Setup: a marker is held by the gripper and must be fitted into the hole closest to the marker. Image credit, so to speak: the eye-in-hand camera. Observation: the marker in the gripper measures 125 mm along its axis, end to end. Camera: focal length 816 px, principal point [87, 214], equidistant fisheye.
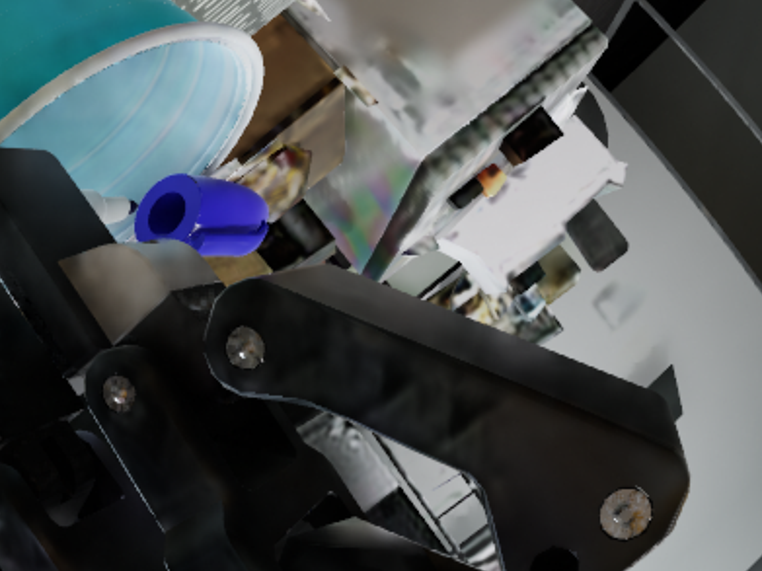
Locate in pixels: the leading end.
[137, 206]

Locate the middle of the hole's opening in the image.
[166, 214]

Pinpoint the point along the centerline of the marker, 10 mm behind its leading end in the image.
[115, 209]

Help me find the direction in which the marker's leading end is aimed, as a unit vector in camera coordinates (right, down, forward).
[0.53, -0.08, 0.84]

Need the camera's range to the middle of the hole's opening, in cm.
20.1 cm

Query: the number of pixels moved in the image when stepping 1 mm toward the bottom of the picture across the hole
4.1

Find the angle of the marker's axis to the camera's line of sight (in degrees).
29

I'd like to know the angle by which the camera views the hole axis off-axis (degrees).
31

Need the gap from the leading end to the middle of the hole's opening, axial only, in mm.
16

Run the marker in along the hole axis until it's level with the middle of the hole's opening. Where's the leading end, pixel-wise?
[173, 207]

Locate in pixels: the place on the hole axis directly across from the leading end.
[130, 213]

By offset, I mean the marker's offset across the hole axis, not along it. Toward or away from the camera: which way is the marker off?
Toward the camera

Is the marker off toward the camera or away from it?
toward

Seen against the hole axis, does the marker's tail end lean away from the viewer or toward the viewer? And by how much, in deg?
4 degrees toward

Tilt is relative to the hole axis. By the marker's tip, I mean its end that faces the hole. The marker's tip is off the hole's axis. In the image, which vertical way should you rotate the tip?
Down

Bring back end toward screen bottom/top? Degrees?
Toward screen top, 5°
